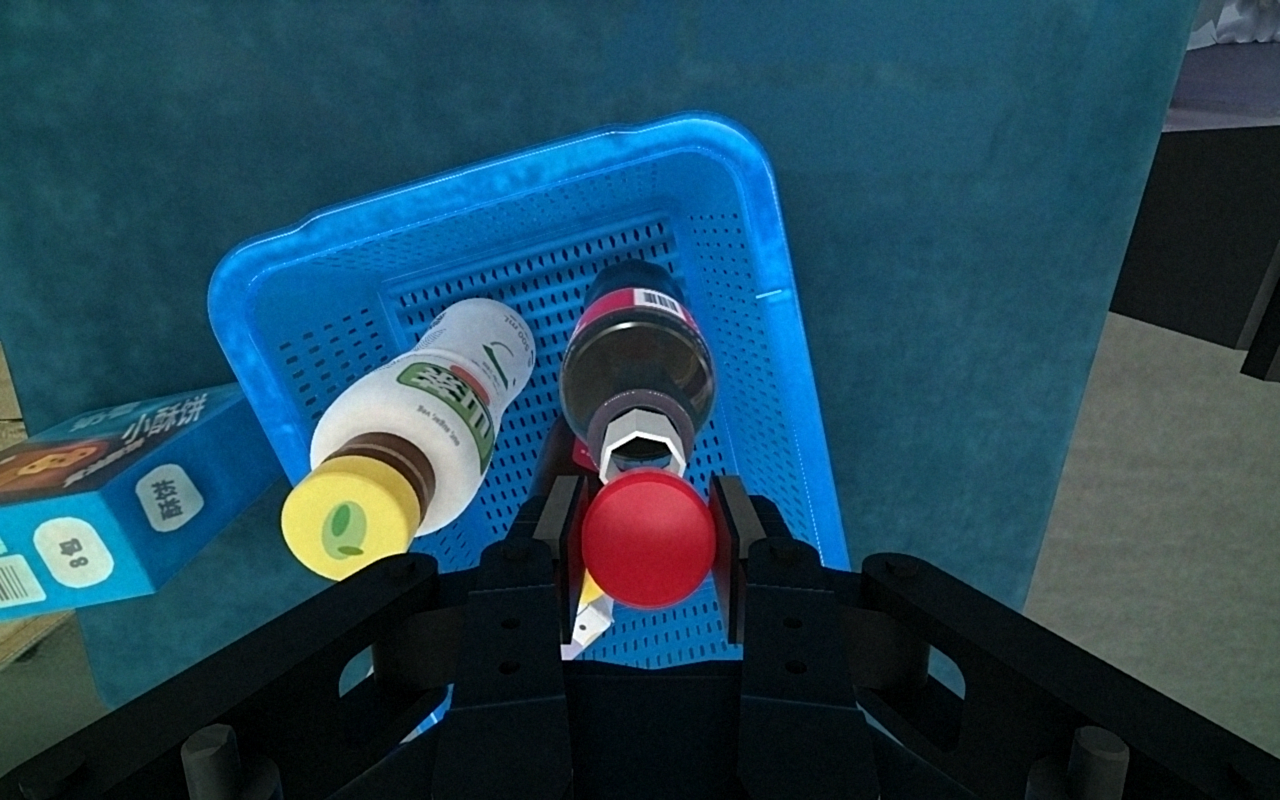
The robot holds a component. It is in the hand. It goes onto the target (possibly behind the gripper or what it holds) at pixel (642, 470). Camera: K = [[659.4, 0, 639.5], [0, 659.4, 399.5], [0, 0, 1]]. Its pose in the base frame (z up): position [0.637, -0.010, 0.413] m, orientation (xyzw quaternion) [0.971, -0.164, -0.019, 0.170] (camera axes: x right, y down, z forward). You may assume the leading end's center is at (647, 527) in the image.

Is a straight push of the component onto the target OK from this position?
Not yet. Tilt the component's rear end 22° to the far side, pivoting on its leading end. Move the component 3 mm to the near side. Then push it straight on.
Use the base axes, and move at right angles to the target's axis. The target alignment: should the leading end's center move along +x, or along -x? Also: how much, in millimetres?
0 mm
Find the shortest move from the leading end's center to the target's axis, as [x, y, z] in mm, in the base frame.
[0.3, 2.8, 0.0]
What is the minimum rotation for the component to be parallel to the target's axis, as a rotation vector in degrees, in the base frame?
[21, -6, 0]
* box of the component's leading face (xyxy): [587, 467, 707, 588]
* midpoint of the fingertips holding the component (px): (648, 524)
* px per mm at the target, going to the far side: 3.2
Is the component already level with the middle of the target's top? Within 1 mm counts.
no
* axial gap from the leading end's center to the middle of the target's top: 27 mm
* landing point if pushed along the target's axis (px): (644, 479)
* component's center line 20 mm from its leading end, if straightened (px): (650, 574)
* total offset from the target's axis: 3 mm
